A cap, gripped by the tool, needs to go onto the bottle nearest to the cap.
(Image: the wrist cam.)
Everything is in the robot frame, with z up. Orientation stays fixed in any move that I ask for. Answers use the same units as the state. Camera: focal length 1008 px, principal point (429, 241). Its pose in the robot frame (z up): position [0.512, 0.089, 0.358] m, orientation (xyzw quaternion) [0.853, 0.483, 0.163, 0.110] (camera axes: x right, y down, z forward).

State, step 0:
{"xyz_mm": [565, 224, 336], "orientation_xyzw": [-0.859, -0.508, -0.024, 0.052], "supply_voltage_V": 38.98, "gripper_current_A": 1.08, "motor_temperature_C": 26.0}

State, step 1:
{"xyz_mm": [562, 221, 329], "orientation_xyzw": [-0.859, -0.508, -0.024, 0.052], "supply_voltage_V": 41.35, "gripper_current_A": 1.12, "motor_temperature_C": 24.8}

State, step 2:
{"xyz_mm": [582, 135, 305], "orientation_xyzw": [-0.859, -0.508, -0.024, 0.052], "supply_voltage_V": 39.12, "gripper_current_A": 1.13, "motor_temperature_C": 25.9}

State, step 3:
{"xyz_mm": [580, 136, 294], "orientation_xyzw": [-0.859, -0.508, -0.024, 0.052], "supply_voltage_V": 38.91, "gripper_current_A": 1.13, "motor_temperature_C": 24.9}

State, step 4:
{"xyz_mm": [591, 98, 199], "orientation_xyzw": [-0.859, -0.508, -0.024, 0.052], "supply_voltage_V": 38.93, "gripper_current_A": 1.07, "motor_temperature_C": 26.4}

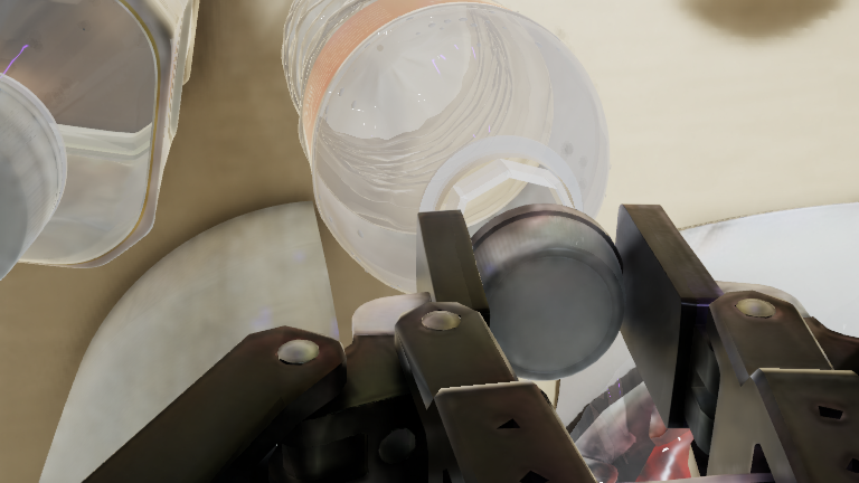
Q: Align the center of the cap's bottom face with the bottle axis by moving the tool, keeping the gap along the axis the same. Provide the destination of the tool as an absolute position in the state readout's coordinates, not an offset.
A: [583, 99, 199]
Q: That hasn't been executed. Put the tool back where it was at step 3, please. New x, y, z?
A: [580, 136, 294]
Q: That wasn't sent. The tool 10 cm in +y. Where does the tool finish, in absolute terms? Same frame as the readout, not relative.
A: [591, 198, 199]
